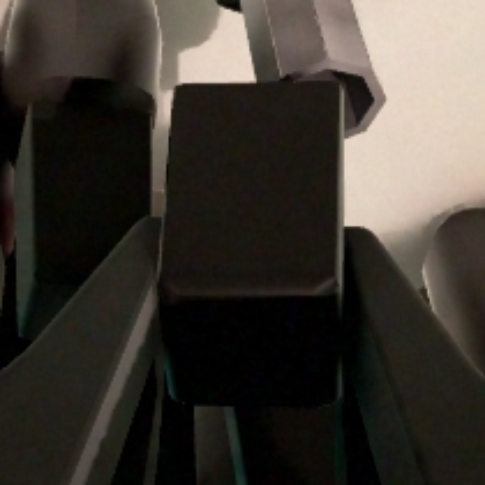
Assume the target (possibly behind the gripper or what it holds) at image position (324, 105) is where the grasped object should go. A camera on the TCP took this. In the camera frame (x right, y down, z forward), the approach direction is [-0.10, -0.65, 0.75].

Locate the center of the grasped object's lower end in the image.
(260, 152)
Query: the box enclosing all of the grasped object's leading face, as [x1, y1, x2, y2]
[171, 80, 344, 217]
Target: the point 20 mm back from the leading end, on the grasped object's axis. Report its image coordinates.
(254, 269)
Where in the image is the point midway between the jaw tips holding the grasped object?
(253, 265)
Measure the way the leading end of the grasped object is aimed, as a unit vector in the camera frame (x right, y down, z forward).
[0.08, -0.47, 0.88]
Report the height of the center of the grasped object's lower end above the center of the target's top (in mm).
4.1 mm
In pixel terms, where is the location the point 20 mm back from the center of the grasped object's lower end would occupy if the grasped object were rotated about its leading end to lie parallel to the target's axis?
(287, 297)
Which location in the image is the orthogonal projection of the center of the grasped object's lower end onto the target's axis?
(330, 130)
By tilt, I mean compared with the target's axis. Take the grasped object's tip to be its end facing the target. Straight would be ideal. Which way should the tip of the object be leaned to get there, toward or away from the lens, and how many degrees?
Toward the lens, 14°
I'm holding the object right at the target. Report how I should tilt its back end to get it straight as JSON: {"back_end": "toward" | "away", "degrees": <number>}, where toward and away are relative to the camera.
{"back_end": "away", "degrees": 14}
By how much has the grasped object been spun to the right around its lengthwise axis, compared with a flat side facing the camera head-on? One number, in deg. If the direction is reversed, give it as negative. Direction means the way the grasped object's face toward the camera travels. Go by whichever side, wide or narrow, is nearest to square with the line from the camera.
-5
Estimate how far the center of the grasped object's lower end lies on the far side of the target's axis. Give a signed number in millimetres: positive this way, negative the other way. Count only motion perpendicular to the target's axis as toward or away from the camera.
1.2
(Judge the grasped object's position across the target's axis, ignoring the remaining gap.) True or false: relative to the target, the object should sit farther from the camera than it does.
False
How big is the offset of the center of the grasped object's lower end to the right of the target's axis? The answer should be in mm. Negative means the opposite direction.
-8.6
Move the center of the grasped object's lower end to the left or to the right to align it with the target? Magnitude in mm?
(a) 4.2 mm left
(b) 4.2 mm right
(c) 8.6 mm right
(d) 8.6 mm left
c
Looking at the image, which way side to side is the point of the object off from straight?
Right
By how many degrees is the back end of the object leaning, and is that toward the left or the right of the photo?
7°, toward the left.
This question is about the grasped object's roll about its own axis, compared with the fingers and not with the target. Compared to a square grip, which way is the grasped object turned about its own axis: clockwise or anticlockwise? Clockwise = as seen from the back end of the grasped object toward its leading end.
anticlockwise
